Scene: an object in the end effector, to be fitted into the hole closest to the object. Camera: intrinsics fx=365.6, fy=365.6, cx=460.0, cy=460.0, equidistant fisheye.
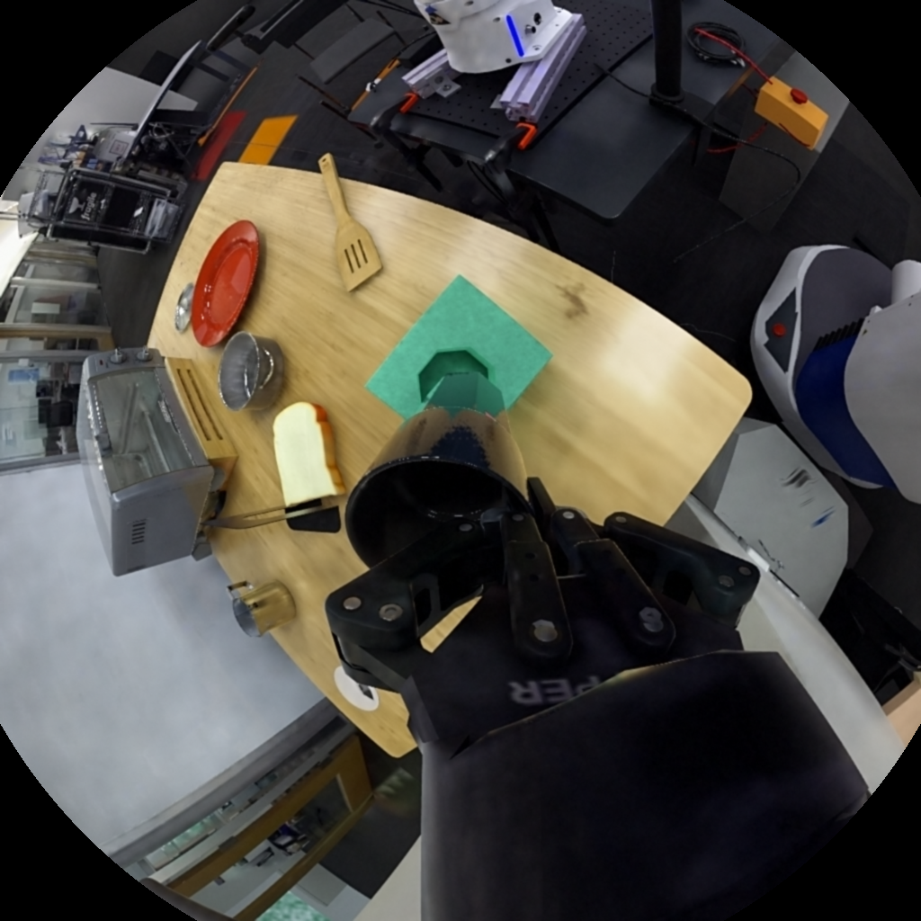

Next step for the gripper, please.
Tilt the object's rear end 9° right and 18° toward the top of the picture, pivoting on its leading end. Move the object 4.0 mm left and 13.2 mm toward the top of the picture. Then push it straight in.
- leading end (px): (465, 406)
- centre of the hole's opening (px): (457, 386)
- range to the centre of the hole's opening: 27.9 cm
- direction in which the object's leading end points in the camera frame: [0.09, -0.52, 0.85]
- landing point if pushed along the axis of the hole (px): (462, 403)
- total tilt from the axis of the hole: 21°
